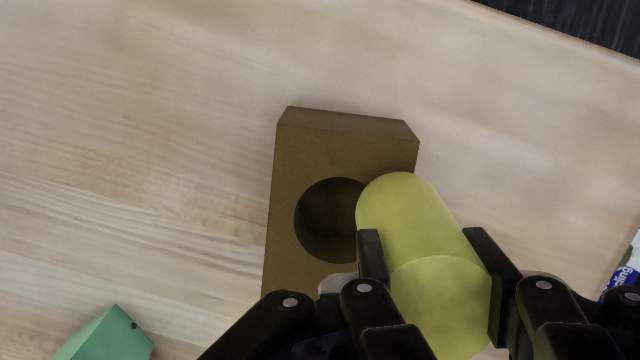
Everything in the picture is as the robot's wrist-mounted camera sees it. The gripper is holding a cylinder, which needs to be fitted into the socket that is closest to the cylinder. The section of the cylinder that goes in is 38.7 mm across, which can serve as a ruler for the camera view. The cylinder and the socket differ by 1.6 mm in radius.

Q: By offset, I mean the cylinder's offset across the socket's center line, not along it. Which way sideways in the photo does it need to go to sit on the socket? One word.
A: left
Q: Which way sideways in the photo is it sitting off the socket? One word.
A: right
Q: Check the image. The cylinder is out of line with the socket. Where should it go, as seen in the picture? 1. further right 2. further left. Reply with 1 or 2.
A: 2
